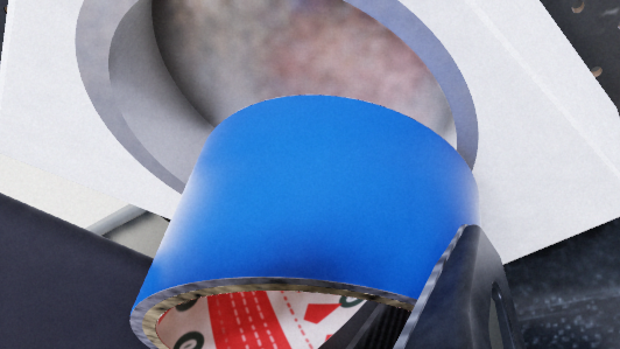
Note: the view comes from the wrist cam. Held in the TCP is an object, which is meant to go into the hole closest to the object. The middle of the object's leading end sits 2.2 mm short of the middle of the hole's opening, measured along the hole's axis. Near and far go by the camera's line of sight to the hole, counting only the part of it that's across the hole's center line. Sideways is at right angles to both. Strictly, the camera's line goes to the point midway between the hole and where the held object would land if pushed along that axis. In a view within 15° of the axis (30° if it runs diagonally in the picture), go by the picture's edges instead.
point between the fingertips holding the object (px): [463, 246]
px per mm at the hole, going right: 4.0
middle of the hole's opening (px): [299, 146]
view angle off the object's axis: 53 degrees

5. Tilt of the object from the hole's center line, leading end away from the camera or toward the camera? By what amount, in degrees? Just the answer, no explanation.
1 degree away
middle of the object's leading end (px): [347, 206]

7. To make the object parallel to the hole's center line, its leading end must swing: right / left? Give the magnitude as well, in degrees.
0 degrees

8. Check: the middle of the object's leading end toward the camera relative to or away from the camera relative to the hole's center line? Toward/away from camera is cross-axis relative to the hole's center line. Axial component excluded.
away

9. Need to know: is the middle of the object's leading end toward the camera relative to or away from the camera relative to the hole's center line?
away
